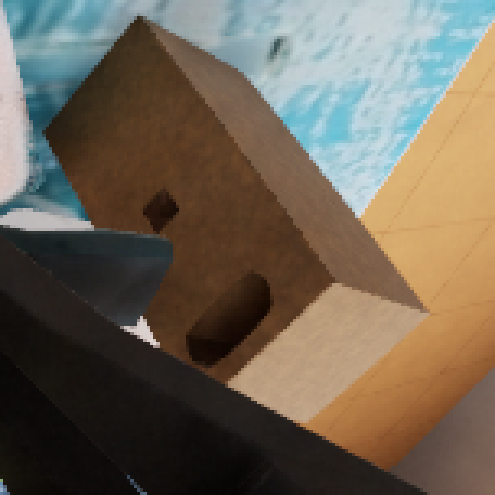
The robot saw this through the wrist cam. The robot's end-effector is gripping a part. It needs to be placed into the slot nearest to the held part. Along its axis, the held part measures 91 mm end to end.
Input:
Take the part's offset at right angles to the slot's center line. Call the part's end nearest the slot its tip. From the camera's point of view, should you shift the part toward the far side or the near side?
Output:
The far side
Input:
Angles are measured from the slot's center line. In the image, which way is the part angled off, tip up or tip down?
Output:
Tip up
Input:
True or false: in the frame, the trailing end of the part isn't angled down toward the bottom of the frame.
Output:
False
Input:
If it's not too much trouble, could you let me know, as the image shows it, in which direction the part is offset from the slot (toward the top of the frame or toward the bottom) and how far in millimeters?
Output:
Toward the top of the frame, 3.2 mm
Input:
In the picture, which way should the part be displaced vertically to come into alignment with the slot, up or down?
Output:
Down
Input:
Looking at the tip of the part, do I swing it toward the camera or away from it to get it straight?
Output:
Away
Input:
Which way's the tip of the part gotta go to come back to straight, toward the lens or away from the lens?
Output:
Away
